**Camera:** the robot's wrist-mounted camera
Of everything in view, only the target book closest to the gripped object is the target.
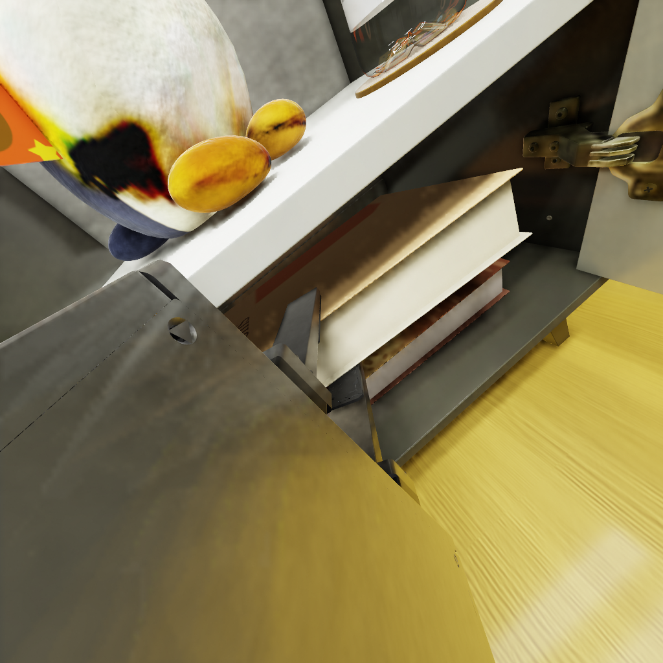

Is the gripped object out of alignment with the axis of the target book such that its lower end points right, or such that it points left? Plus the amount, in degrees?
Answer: 1° right

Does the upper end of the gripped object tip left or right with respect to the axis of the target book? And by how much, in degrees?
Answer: 1° left

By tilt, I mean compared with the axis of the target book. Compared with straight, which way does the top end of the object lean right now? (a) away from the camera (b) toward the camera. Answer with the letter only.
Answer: a

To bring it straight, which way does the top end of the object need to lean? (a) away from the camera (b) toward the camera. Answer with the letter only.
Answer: b

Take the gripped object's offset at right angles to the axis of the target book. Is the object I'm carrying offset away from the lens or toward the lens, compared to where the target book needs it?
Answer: It's offset toward the lens.

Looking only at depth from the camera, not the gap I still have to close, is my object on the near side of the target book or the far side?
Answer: It's on the near side.

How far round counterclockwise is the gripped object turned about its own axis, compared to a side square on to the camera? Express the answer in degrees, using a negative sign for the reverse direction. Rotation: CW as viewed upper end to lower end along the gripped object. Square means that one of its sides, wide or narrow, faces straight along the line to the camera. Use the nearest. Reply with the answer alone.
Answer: 4

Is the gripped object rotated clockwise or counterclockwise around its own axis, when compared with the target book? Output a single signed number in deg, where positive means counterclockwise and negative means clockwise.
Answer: -3

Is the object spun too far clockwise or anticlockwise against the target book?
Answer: clockwise
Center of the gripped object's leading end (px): (337,307)
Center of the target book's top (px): (349,312)
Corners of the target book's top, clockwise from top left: (247,346), (394,228), (510,259), (276,450)
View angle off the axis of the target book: 51°
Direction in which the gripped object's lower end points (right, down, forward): [0.53, 0.69, 0.49]
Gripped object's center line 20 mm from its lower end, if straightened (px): (327,292)
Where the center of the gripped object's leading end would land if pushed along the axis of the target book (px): (356,334)
